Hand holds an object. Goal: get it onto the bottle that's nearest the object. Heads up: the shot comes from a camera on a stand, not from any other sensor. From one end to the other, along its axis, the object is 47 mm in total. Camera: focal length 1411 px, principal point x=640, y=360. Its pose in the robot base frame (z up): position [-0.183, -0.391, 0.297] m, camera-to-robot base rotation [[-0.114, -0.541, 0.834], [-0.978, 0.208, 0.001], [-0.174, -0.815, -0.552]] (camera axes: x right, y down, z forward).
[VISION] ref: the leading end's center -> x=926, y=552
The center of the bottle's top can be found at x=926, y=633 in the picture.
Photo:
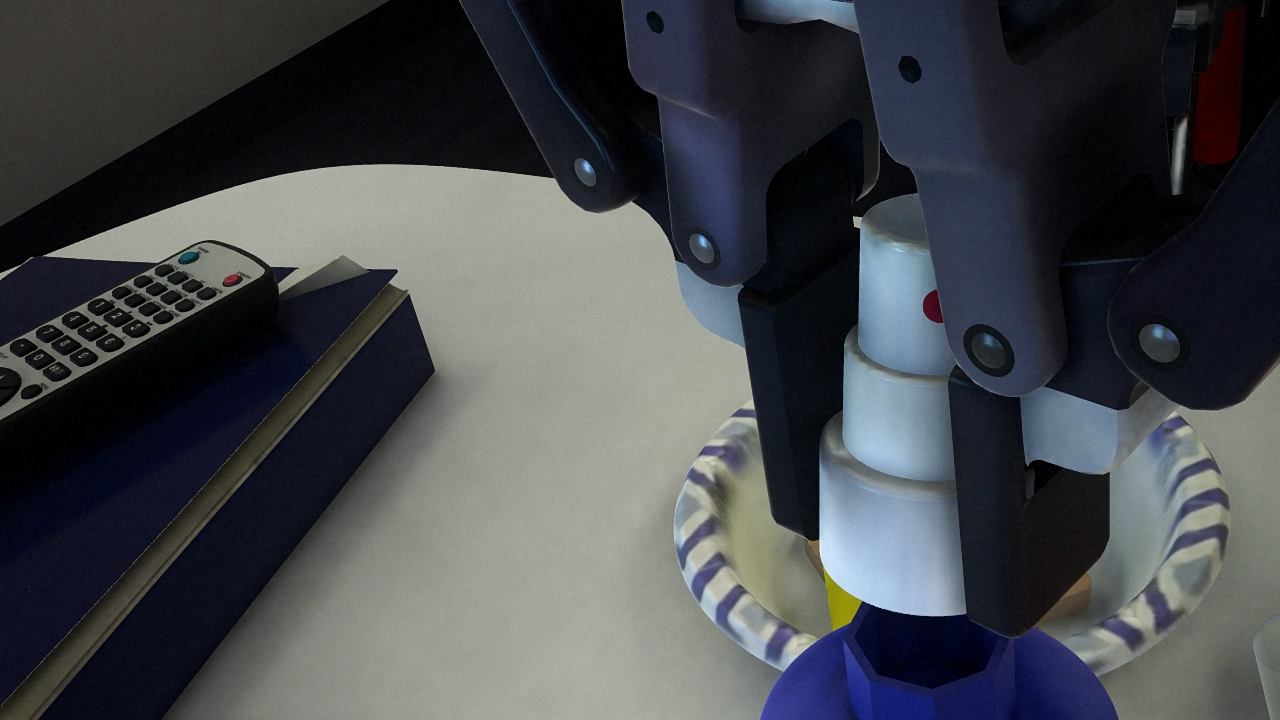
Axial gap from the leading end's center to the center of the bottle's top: 12.9 mm
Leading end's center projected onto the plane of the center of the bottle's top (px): x=932, y=623

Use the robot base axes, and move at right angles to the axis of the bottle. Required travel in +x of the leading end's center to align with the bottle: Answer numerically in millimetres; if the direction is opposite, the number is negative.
-1.4

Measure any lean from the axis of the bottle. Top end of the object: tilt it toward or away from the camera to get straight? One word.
toward

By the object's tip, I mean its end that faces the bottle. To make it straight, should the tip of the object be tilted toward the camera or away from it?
The tip should be tilted 8° away from the camera.

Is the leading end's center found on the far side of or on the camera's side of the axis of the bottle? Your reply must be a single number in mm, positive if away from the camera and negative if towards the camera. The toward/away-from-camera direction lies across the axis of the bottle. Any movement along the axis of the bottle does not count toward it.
+1.6

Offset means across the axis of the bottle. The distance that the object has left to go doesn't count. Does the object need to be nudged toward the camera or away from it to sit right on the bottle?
Toward it

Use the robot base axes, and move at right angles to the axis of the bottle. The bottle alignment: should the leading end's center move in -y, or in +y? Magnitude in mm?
1.2 mm +y

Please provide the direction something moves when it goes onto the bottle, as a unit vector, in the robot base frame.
[0.00, 0.00, -1.00]

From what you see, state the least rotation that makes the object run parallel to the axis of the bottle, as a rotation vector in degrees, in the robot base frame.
[-7, -6, 0]

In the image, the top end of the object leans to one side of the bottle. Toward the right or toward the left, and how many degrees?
Toward the right, 5°

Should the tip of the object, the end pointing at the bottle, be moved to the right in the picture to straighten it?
Yes
